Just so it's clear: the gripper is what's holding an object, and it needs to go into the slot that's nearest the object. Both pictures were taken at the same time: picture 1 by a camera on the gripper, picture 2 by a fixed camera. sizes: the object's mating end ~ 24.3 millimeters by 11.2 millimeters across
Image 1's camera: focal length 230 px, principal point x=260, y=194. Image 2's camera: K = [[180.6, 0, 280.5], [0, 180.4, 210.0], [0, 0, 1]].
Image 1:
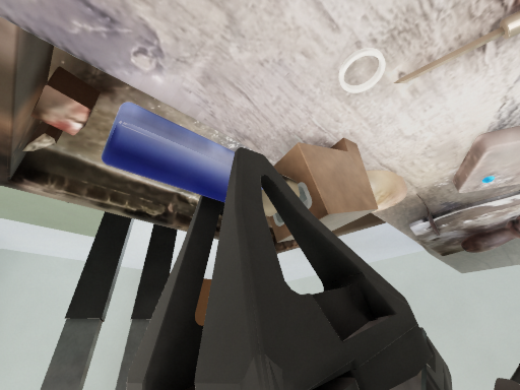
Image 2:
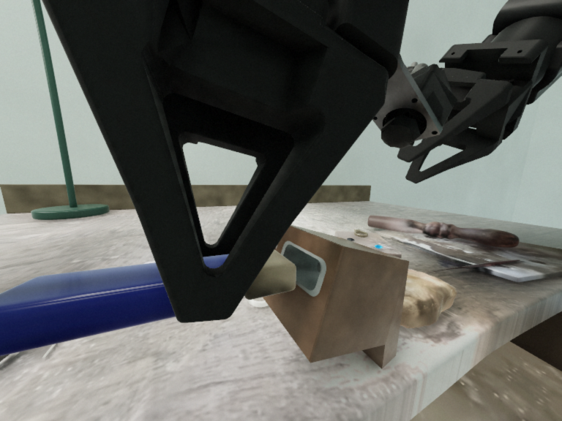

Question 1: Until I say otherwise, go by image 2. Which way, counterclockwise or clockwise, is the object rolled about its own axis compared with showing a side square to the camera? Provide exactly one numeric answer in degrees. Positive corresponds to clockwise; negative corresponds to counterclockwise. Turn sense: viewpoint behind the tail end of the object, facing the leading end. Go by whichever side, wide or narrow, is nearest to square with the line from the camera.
+23
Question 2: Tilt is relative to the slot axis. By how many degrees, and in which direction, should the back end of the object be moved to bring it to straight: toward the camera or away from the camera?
12°, toward the camera
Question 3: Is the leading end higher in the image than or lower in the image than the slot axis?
Lower
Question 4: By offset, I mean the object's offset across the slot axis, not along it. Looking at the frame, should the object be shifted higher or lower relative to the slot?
Higher
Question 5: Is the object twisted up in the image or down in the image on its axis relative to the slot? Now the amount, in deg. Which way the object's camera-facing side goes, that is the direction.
Up, 4°
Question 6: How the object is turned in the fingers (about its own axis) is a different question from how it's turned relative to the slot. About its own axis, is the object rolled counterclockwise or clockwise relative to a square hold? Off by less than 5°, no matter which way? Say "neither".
neither
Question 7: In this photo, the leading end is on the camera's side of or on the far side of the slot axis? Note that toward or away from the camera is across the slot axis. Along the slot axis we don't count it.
Far side
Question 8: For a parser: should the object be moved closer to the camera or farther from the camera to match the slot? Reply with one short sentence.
It should be moved closer to the camera.
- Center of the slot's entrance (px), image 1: x=289, y=205
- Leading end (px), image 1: x=283, y=199
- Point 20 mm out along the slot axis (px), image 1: x=260, y=206
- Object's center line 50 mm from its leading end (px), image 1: x=195, y=163
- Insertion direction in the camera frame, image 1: [0.79, -0.01, 0.62]
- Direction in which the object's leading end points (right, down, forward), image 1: [0.77, 0.30, 0.57]
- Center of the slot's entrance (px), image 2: x=298, y=265
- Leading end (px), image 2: x=285, y=267
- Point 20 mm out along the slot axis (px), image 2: x=256, y=259
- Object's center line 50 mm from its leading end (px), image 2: x=140, y=290
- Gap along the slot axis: 4.8 mm
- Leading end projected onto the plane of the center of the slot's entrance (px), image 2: x=294, y=268
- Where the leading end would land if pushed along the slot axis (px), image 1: x=290, y=199
